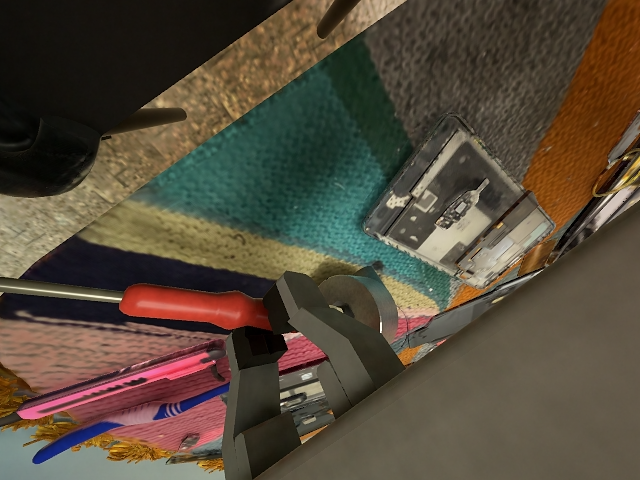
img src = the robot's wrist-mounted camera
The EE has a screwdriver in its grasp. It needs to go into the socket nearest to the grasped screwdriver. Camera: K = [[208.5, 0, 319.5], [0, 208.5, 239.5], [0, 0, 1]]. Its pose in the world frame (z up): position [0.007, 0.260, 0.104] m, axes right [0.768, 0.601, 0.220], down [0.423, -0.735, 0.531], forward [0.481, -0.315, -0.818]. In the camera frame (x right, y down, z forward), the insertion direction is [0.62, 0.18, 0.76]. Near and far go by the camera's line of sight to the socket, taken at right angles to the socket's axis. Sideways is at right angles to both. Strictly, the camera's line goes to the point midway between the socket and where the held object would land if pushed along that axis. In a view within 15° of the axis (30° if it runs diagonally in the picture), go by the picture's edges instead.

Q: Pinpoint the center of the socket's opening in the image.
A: (340, 317)
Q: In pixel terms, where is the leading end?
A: (334, 320)
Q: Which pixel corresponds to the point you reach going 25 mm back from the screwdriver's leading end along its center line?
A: (302, 317)
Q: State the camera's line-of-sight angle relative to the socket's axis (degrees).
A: 34
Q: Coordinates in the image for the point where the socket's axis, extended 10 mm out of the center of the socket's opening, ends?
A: (330, 319)
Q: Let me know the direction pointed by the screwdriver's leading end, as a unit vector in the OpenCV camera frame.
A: [0.67, 0.33, 0.67]
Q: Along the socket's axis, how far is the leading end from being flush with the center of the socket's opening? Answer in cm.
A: 0.6 cm
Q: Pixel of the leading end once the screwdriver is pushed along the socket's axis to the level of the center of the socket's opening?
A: (340, 319)
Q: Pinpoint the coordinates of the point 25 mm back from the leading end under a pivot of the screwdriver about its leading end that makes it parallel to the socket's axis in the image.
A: (304, 326)
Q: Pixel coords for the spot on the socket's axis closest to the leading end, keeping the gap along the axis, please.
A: (334, 318)
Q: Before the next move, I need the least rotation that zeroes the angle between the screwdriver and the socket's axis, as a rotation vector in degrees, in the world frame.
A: [1, 10, 2]
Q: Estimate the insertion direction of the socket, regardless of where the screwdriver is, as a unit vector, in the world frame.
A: [0.92, 0.00, -0.39]
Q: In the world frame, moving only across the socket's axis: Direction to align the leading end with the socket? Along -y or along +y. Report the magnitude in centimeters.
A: 0.1 cm +y
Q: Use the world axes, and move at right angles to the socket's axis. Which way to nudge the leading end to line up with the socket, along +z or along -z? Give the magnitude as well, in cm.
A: 0.1 cm -z
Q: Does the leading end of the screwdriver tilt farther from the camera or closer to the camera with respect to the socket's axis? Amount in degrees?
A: 2 degrees closer
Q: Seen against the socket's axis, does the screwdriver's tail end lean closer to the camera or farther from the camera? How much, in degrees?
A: 2 degrees farther
